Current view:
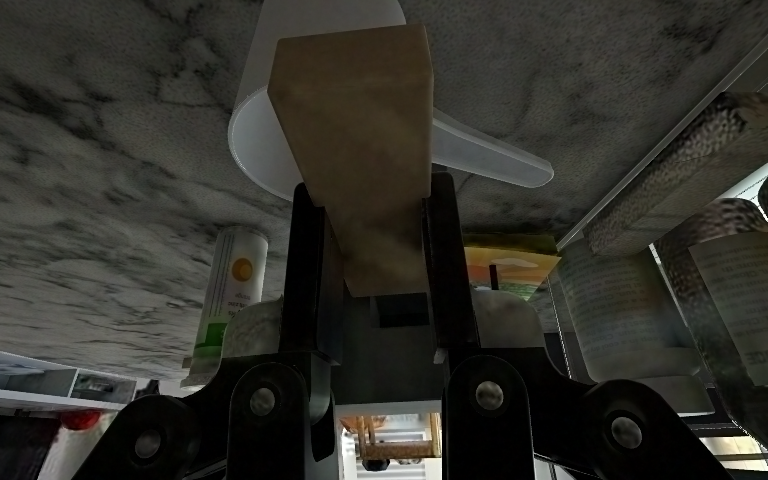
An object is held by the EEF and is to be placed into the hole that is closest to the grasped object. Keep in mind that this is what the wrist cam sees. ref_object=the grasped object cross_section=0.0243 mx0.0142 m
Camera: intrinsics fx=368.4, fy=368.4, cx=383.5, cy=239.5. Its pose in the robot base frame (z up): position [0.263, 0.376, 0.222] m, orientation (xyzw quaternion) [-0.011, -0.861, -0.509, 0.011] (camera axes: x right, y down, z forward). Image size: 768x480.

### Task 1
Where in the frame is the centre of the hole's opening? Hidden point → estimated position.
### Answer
(408, 302)

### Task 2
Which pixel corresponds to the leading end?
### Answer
(388, 275)

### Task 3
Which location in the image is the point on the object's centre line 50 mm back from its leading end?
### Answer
(369, 168)

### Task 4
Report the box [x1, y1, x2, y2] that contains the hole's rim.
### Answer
[369, 278, 450, 328]

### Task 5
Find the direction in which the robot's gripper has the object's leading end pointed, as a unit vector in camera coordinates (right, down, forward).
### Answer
[0.09, 0.53, 0.84]

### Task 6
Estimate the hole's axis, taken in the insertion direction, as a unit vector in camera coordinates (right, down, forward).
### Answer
[0.08, 0.48, 0.87]

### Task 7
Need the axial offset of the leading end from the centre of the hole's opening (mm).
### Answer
7.0 mm

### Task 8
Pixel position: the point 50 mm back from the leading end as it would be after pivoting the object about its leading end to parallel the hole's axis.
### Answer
(371, 179)

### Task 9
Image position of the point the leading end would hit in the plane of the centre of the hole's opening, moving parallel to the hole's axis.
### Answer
(390, 283)

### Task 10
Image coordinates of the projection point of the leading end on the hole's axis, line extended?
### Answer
(408, 295)

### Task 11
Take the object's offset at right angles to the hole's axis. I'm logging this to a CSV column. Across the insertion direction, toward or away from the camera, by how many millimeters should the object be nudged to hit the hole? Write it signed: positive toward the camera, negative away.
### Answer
7.7

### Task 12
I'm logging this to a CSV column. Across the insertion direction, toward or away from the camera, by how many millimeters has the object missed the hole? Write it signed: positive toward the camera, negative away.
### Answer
-7.7

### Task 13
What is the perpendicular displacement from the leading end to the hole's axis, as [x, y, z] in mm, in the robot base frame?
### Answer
[-5.8, -0.4, 7.3]

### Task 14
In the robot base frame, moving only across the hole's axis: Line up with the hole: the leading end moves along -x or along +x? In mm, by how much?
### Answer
-x, 5.8 mm

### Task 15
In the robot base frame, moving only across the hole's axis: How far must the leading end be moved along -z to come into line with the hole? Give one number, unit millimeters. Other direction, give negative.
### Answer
-7.3

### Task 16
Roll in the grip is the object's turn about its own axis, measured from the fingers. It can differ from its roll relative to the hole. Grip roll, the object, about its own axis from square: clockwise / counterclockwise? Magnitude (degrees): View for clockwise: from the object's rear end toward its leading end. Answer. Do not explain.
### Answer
Counterclockwise, 0.6 degrees

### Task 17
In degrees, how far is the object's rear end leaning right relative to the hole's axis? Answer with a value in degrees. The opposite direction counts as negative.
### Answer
-0.3

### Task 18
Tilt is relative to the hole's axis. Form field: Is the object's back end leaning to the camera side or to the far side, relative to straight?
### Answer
The back end leans 3.4° to the far side.

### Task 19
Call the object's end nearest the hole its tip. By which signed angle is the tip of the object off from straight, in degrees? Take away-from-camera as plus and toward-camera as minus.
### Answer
-3.4°
